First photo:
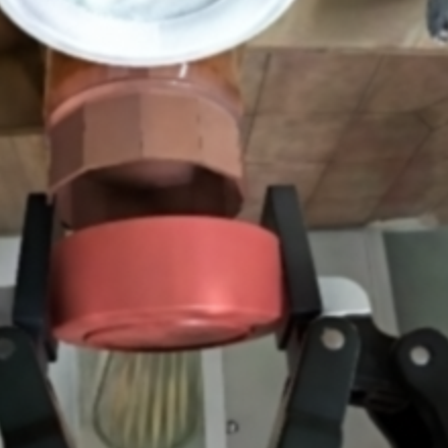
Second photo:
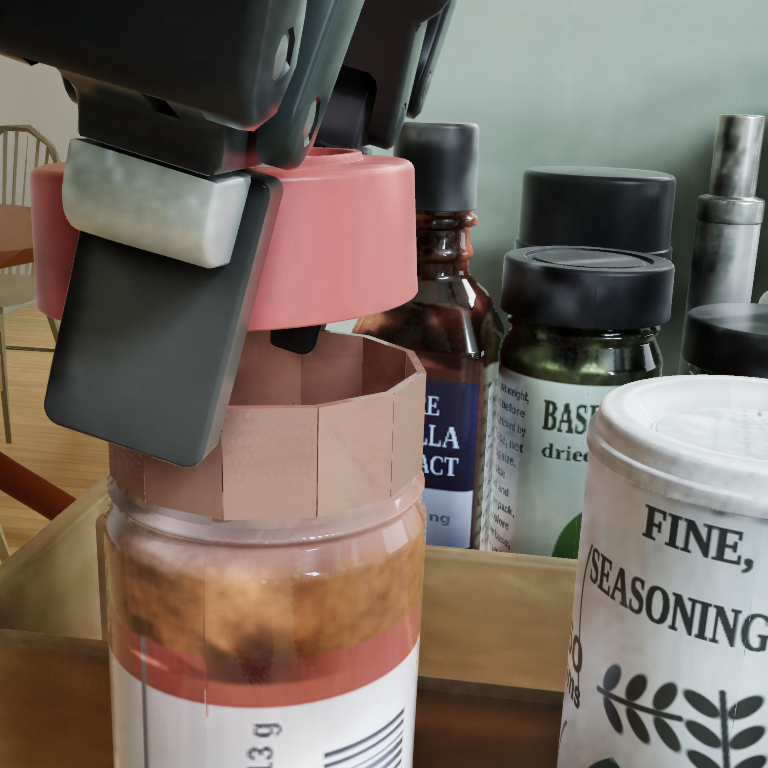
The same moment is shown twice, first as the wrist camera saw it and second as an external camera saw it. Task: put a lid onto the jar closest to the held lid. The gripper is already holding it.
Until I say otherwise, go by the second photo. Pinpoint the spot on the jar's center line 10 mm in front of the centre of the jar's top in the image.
(267, 299)
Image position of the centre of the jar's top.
(267, 361)
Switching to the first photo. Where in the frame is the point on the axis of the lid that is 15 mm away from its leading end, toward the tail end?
(167, 317)
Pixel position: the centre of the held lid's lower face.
(164, 256)
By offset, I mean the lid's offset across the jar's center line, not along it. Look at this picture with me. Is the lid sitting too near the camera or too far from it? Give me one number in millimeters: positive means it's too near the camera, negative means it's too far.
-5 mm
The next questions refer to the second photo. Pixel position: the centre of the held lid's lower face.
(231, 293)
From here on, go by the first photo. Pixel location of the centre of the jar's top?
(146, 206)
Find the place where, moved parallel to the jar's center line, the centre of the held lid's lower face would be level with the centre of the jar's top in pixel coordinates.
(162, 213)
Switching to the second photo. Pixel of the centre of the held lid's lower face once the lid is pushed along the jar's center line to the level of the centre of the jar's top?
(232, 365)
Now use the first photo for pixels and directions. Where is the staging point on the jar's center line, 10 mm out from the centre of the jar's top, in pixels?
(148, 245)
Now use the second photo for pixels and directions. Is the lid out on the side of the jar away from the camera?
No
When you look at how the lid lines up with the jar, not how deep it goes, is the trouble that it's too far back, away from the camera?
No
